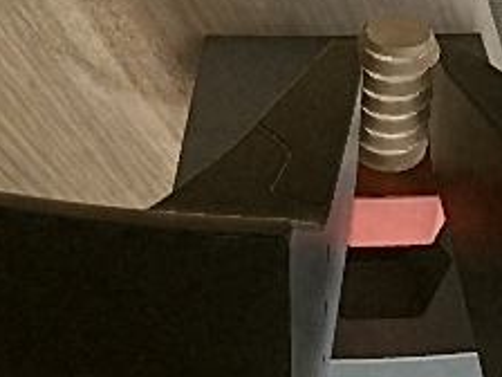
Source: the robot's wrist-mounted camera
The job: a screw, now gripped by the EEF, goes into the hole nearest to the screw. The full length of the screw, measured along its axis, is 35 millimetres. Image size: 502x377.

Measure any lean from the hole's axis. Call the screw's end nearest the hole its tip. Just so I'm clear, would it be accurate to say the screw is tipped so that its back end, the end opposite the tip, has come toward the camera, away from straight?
No

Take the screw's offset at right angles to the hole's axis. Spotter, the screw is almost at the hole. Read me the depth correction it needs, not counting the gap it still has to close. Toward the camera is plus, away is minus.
-2 mm

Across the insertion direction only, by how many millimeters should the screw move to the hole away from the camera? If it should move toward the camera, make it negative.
+2 mm

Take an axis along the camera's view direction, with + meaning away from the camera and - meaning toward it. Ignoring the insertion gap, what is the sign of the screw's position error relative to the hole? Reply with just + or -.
-
